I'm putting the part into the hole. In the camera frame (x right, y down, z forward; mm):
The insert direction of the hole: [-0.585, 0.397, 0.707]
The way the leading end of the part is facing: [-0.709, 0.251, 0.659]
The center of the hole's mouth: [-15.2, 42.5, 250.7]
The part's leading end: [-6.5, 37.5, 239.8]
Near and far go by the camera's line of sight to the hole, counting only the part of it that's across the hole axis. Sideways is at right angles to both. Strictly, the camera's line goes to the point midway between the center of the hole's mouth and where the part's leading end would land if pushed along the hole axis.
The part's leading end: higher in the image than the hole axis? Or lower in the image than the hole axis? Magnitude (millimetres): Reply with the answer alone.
0.8 mm lower

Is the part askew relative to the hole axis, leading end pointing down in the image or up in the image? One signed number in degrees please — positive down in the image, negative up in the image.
-10

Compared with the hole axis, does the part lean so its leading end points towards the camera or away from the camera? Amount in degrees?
5 degrees towards
